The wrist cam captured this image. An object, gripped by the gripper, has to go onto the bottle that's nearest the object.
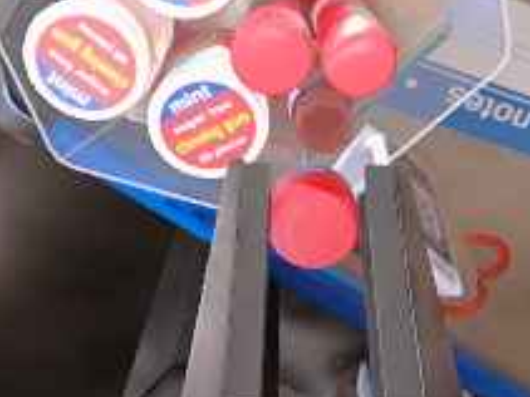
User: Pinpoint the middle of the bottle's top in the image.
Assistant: (324, 128)

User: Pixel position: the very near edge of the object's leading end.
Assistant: (306, 164)

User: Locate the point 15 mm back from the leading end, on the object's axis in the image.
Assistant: (314, 223)

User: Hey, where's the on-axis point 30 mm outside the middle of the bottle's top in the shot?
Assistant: (331, 164)

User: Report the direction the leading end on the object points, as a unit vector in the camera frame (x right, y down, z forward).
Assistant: [-0.01, -0.24, 0.97]

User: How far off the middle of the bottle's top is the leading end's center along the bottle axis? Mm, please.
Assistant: 41 mm

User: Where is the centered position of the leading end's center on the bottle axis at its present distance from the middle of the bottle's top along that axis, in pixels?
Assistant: (334, 180)

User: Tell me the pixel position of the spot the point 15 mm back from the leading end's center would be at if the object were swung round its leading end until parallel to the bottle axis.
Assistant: (314, 230)

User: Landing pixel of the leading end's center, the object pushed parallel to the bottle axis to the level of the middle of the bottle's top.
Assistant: (306, 149)

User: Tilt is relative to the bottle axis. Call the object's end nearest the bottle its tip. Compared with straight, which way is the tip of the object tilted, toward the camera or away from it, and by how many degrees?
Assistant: Away from the camera, 10°

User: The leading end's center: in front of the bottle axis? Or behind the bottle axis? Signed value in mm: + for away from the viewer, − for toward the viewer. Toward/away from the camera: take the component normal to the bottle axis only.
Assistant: 8
